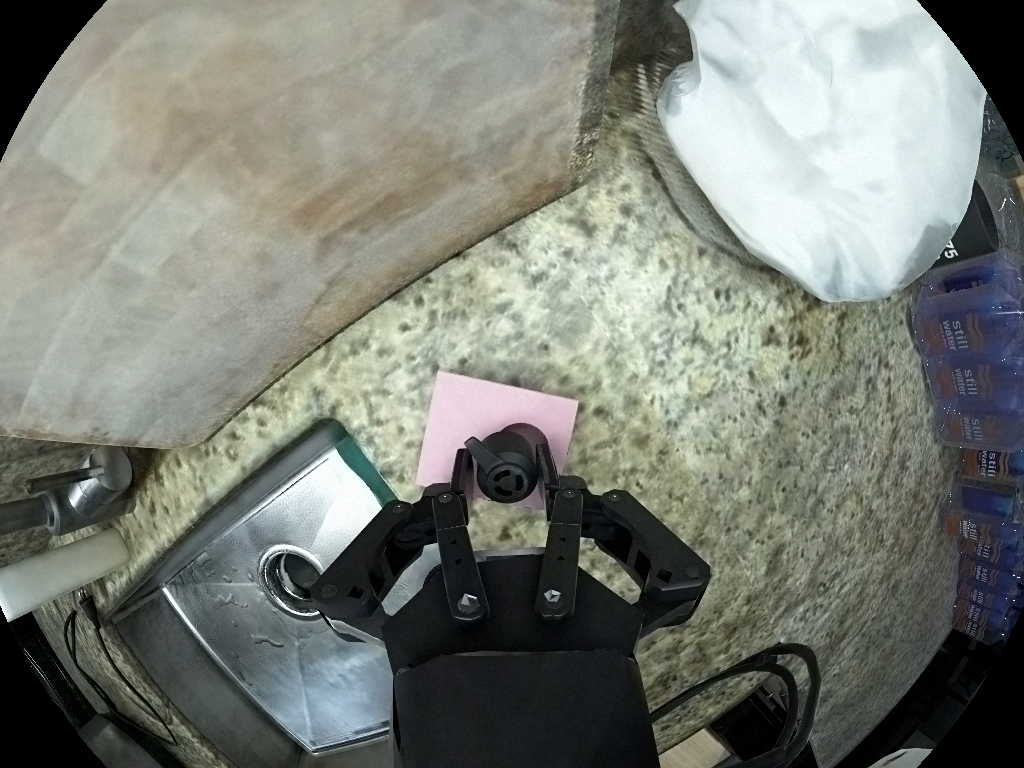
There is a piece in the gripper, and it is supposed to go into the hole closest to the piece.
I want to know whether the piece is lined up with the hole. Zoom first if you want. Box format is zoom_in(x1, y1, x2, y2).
zoom_in(430, 360, 580, 510)
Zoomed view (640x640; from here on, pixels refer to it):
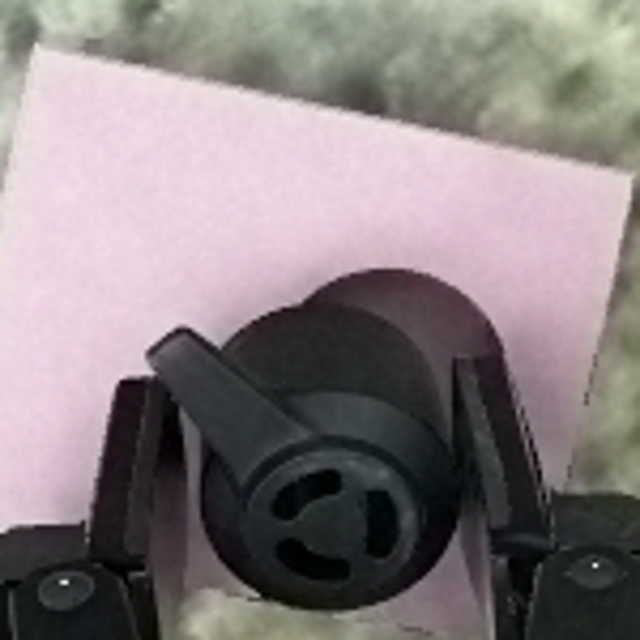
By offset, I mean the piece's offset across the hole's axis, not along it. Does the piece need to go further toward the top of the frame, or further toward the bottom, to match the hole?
Further toward the top
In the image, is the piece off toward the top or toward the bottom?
Bottom
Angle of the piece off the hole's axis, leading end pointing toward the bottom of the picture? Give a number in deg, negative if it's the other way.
-15
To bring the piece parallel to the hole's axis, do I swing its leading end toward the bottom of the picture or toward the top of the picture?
Down
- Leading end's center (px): (320,409)
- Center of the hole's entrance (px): (389,384)
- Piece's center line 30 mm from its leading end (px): (336,520)
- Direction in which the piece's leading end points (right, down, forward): [-0.08, -0.25, 0.97]
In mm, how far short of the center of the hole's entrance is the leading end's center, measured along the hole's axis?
Can't tell exactly when looking along the axis: roughly 0 to 17 mm. A side view would help.
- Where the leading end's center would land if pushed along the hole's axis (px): (318,402)
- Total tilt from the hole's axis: 15°
